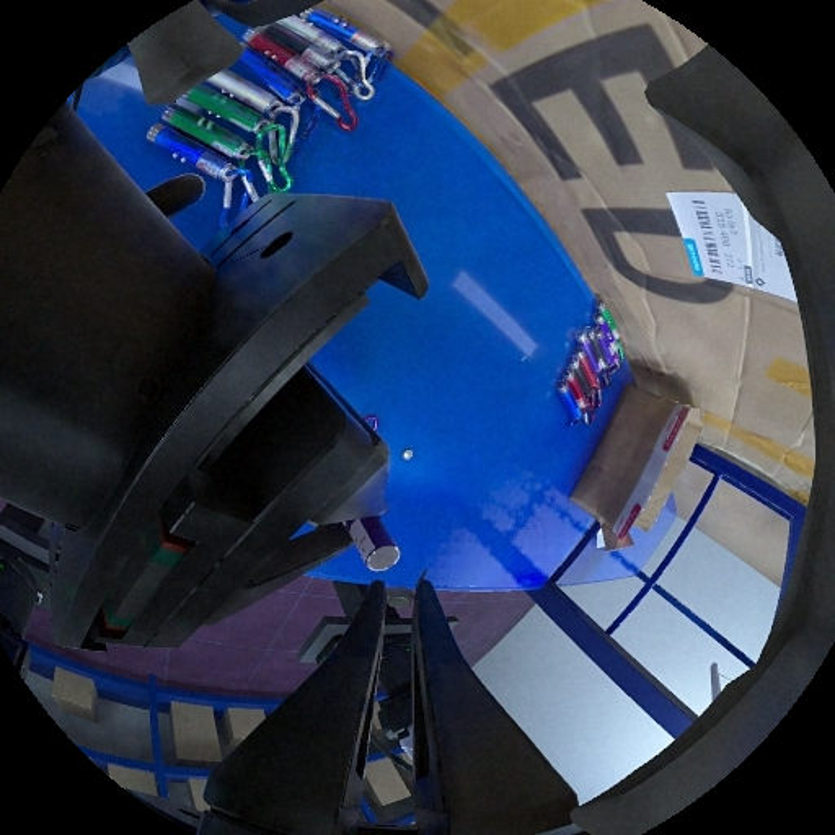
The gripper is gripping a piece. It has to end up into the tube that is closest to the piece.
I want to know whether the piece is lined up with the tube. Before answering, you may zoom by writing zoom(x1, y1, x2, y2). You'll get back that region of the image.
zoom(300, 490, 470, 660)
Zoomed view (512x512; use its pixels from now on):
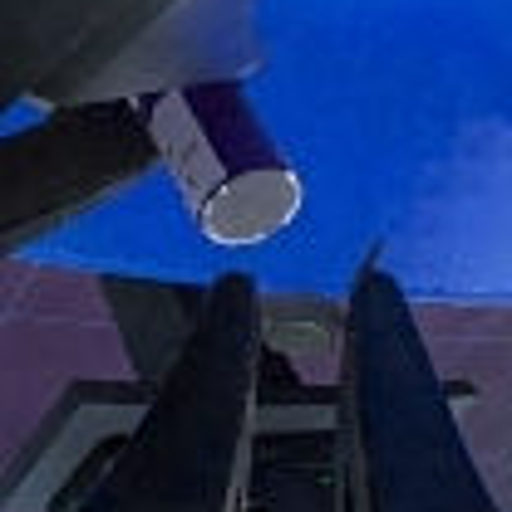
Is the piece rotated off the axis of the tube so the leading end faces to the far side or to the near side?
Far side
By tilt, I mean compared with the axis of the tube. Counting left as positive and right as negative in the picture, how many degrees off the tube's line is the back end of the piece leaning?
26.1°
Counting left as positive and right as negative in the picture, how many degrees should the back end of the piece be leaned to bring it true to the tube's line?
-26.1°
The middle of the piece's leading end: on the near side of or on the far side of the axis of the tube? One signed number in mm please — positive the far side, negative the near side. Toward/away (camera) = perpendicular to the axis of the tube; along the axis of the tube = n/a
3.7
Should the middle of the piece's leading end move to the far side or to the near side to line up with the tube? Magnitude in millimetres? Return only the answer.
Near side, 3.7 mm
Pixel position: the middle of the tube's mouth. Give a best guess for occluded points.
(252, 207)
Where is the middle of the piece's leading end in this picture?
(301, 313)
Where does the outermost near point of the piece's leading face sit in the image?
(290, 290)
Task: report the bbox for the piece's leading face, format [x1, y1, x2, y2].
[260, 289, 342, 335]
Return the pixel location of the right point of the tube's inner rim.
(294, 185)
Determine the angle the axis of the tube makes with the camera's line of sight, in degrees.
51.8°
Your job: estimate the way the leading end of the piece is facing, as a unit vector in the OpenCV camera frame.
[0.02, -0.39, 0.92]
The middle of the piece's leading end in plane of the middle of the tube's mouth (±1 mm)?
No
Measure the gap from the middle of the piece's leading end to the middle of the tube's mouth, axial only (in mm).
13.5 mm
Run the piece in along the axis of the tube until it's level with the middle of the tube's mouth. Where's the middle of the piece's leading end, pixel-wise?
(252, 228)
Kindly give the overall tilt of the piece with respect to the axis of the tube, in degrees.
27.6°
